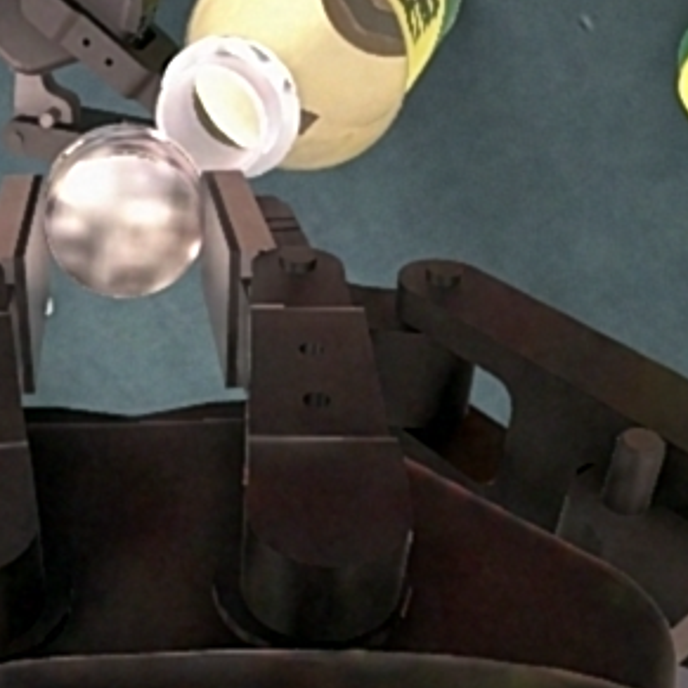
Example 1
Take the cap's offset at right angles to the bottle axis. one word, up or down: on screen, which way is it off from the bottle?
down

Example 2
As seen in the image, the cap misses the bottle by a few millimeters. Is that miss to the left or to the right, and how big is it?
To the left, 3 mm

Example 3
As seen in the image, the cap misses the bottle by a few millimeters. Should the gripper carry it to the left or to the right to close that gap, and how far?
To the right, 3 mm

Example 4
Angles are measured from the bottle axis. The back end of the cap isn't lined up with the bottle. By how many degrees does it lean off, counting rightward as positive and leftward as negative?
+26°
